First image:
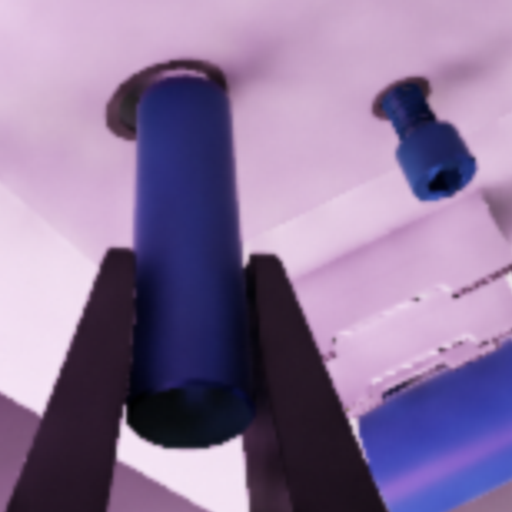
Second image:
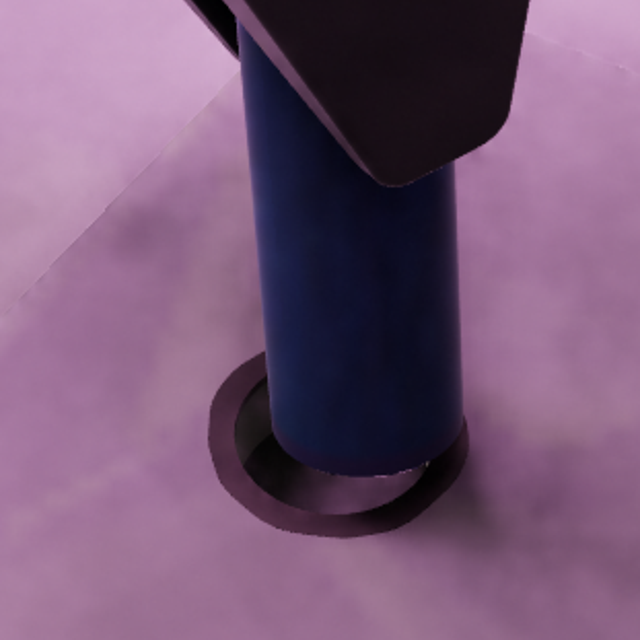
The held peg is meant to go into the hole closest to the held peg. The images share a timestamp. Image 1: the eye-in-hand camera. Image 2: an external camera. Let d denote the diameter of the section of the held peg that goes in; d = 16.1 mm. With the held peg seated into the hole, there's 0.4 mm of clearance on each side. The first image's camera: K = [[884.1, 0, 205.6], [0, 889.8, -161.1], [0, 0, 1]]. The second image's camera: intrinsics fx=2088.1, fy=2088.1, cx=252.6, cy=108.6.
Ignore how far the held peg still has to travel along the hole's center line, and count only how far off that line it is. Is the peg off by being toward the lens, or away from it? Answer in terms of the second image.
Toward the lens, 0.9 mm.
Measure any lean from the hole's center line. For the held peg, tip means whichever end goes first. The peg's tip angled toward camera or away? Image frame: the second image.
toward
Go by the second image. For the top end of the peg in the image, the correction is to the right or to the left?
right
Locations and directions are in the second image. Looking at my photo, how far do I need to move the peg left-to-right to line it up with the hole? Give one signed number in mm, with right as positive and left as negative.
-2.8 mm
